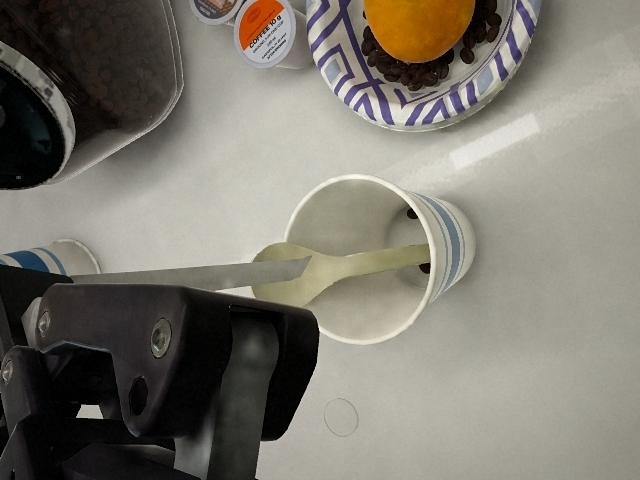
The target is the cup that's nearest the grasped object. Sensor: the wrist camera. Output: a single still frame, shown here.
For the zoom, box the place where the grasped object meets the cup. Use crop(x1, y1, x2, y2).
crop(190, 110, 460, 380)
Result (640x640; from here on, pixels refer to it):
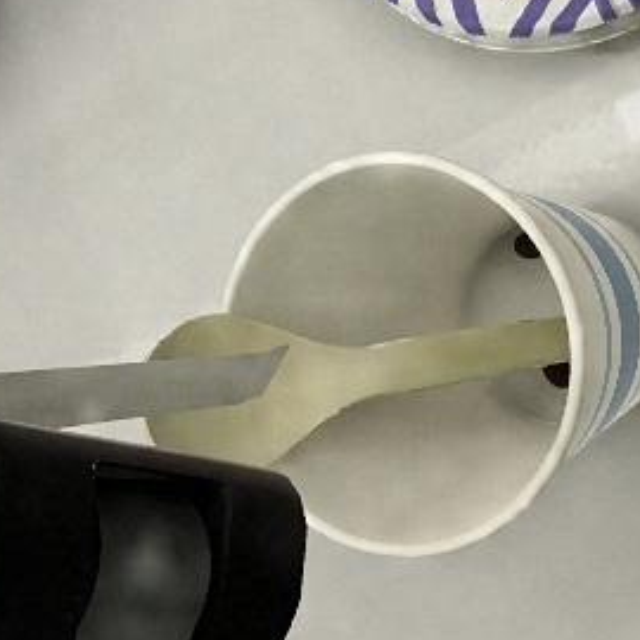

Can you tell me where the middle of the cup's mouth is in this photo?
[389, 355]

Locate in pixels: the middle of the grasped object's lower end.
[275, 371]

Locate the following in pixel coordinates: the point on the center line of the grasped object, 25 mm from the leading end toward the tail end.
[207, 377]

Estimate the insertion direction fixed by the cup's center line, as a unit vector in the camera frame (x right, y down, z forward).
[0.49, -0.06, 0.87]

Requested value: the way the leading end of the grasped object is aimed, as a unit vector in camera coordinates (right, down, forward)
[0.50, -0.02, 0.87]

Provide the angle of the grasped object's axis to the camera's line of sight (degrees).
31°

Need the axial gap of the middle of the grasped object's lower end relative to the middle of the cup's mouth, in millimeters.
34.9 mm

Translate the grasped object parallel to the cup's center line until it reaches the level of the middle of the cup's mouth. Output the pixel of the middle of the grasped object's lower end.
[356, 355]

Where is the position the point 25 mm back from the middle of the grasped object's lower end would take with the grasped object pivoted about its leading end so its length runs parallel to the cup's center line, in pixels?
[208, 383]

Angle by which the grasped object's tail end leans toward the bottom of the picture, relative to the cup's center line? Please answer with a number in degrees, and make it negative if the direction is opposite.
-3

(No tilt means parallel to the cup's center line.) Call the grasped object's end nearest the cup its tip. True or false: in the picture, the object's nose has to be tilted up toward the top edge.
True

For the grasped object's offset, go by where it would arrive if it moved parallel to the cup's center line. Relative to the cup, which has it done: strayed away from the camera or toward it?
away

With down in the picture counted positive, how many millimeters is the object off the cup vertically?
-1.4 mm
